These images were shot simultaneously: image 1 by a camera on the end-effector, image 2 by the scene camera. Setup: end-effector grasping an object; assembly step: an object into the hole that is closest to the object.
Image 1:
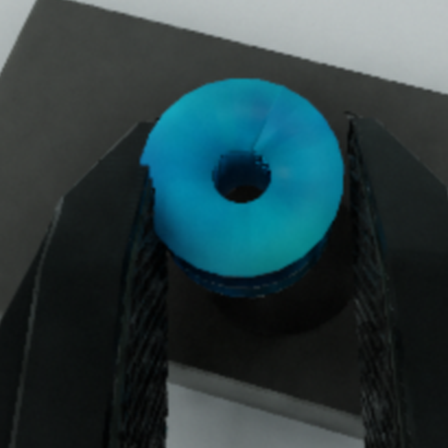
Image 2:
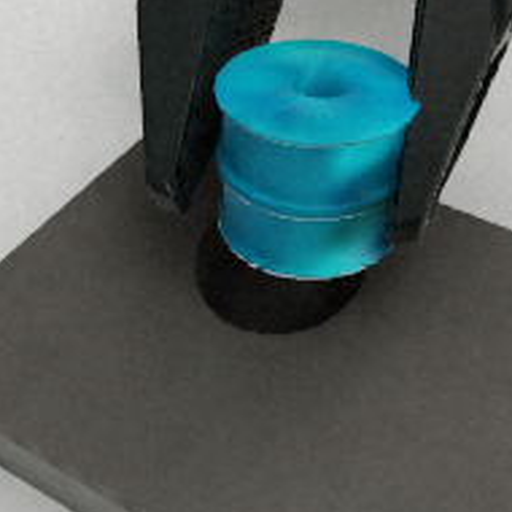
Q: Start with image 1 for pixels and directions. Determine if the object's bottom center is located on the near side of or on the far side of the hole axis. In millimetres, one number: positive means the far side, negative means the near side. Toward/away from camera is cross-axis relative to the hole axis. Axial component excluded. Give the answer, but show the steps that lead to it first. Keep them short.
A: Image 1: bottom at [246, 209], hole at [280, 253]
Image 2: bottom at [313, 209], hole at [283, 253]
Let g be the gap along the axis, d the offset away from image 1's camera, and s the offset to the right in image 1
s ≈ -3.9 mm
In image 1 it looks 5.0 mm out along the axis: 0.34 g + 0.94 d + 0.05 s = 5.0
In image 2 it looks 4.4 mm out along the axis: 0.59 g - 0.78 d + 0.2 s = 4.4
Solving: g = 10.9 mm, d = 1.6 mm
So: 1.6
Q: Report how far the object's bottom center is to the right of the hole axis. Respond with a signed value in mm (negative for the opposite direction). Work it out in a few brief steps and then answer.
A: Bottom at [246, 209], hole at [280, 253]
Gap along the axis ≈ 10.9 mm
Pushed straight in, it lands at [249, 242]
Its miss has a component of 30.8 px left
Scale that way ≈ 7.85 px/mm
Offset = 30.8 / 7.85 = 3.9 mm
So: -3.9
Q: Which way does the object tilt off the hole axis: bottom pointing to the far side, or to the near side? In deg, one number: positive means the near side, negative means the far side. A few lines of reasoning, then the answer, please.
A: If it were straight, the object would be seen about 22° from end-on
It's seen about 13° from end-on
Its rear end leans 22 - 13 = 9° to the near side, so its bottom points to the far side
So: -9
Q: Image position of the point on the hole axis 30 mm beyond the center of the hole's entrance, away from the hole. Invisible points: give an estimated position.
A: [281, 149]
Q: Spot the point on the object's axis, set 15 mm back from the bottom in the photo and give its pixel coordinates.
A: [242, 177]
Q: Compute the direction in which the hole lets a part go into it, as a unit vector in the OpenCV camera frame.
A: [-0.01, 0.44, 0.90]
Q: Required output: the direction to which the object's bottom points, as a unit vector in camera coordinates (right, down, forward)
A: [-0.01, 0.28, 0.96]
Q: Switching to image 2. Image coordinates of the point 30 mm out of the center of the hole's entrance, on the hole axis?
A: [277, 61]
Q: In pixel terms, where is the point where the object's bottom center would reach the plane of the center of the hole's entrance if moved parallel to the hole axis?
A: [312, 268]
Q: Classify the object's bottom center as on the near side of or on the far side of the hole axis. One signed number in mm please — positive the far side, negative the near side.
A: -2.4
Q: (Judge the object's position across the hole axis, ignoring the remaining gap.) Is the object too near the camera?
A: Yes
